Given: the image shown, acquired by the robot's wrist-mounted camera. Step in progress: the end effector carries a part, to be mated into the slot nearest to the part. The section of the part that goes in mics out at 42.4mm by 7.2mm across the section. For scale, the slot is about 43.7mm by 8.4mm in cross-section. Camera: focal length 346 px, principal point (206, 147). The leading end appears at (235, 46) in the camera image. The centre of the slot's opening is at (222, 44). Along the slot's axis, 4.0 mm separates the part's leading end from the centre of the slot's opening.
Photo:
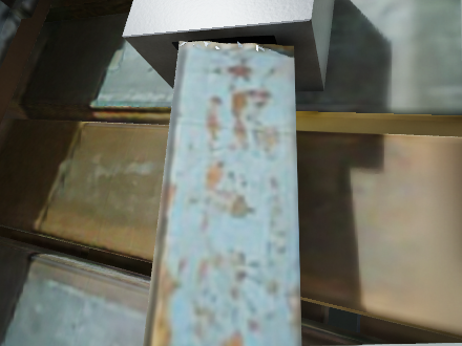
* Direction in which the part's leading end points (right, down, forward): [0.07, -0.93, 0.36]
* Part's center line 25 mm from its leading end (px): (233, 104)
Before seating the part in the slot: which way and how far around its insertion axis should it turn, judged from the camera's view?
counterclockwise 20°
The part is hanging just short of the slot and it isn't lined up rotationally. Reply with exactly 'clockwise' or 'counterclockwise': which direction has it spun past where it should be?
clockwise
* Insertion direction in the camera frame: [0.20, -0.94, 0.28]
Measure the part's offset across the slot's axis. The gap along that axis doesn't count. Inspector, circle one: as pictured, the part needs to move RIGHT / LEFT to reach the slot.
Left
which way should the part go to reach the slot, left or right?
left
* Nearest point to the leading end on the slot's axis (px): (220, 53)
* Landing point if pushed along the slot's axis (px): (237, 37)
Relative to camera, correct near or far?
Far
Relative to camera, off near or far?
Near
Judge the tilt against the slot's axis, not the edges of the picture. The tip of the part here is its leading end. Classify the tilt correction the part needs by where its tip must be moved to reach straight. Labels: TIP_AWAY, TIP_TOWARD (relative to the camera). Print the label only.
TIP_TOWARD
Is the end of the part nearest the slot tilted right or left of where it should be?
left
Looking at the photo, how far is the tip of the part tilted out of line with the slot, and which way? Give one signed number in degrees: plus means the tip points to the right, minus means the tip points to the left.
-7°
